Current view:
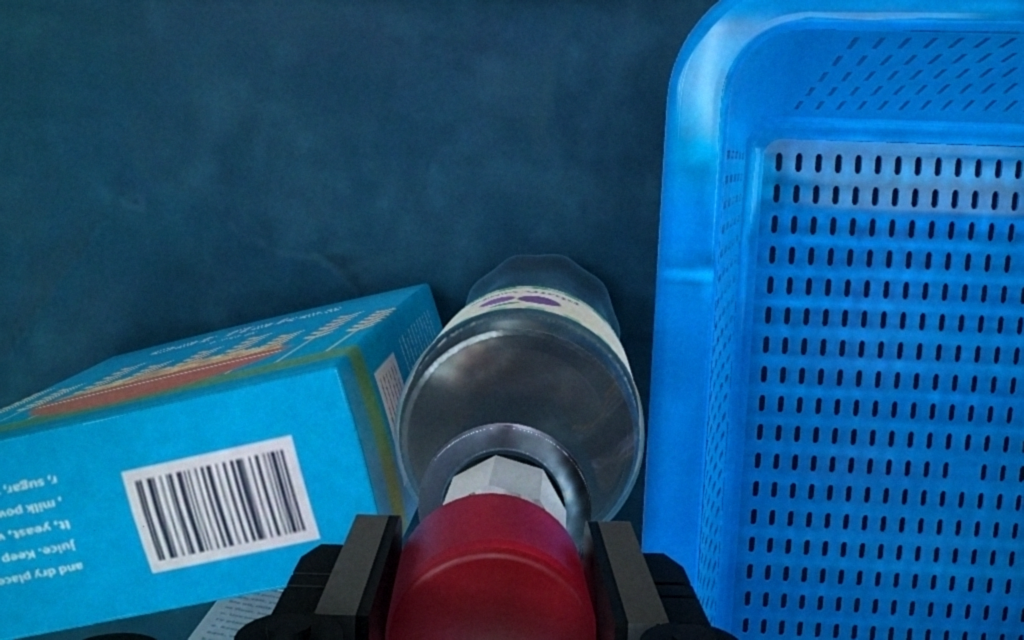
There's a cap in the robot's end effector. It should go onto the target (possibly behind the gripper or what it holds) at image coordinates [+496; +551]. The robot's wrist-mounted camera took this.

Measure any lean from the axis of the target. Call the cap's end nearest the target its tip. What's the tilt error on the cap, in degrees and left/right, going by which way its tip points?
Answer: 5° left
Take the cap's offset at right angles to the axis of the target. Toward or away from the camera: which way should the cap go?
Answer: Away from the camera
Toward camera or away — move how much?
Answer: 2 mm away from the camera.
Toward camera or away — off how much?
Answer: 2 mm toward the camera.
